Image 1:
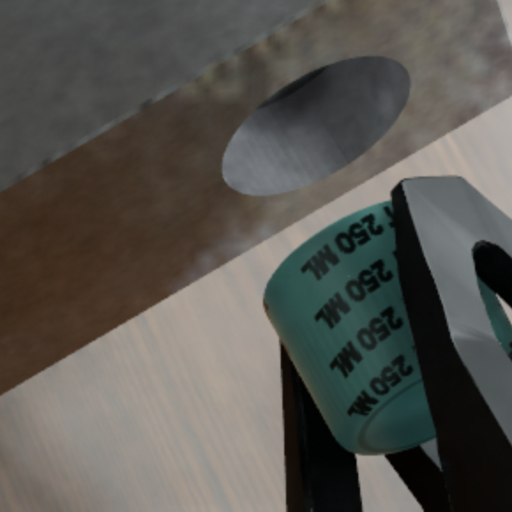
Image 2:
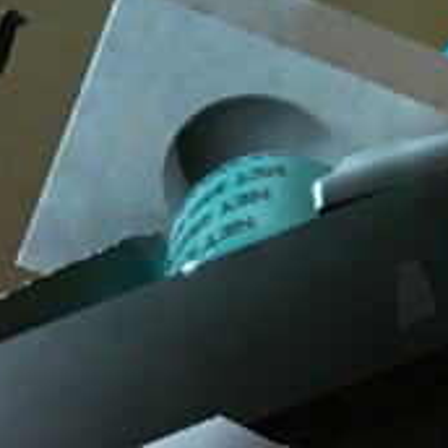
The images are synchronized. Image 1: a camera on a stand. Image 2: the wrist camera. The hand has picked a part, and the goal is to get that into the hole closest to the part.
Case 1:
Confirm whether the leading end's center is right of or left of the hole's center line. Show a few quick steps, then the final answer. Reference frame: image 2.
Leading end at (277, 247), hole at (255, 184)
Gap along the axis ≈ 22.1 mm
Pushed straight in, it lands at (285, 188)
Its miss has a component of 30.0 px right
Scale that way ≈ 5.57 px/mm
Offset = 30.0 / 5.57 = 5.4 mm
Final answer: right

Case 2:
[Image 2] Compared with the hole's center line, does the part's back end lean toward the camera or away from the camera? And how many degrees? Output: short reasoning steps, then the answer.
Leading end at (277, 247)
10 mm back along its center line: (277, 279)
If it were straight, that would be at (273, 280)
The difference has a component of 1.0 px toward the camera
At about 6.16 px/mm, that's 1.0 / 6.16 = 0.2 mm
Its back end leans asin(0.2 / 10) = 1° that way, so its leading end points away from the camera
Final answer: toward, 1°

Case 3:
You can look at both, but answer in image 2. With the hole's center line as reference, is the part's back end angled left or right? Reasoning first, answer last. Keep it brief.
Leading end at (277, 247)
10 mm back along its center line: (277, 279)
If it were straight, that would be at (273, 280)
The difference has a component of 3.6 px right
At about 6.79 px/mm, that's 3.6 / 6.79 = 0.5 mm
Its back end leans asin(0.5 / 10) = 3° that way, so its leading end points left
Final answer: right
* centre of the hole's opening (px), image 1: (317, 127)
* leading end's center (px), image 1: (355, 254)
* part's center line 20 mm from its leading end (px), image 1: (411, 359)
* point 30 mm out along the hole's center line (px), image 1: (406, 273)
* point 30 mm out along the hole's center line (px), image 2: (239, 267)
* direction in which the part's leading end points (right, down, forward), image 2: [0.02, -0.21, 0.98]
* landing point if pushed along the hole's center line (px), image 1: (291, 147)

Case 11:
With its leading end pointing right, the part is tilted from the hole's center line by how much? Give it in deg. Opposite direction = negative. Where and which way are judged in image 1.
3

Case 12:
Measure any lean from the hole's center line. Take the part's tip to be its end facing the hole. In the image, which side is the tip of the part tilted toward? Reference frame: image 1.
Right

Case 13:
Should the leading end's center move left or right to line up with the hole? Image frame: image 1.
right

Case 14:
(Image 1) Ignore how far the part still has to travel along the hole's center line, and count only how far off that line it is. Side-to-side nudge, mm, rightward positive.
5.2 mm
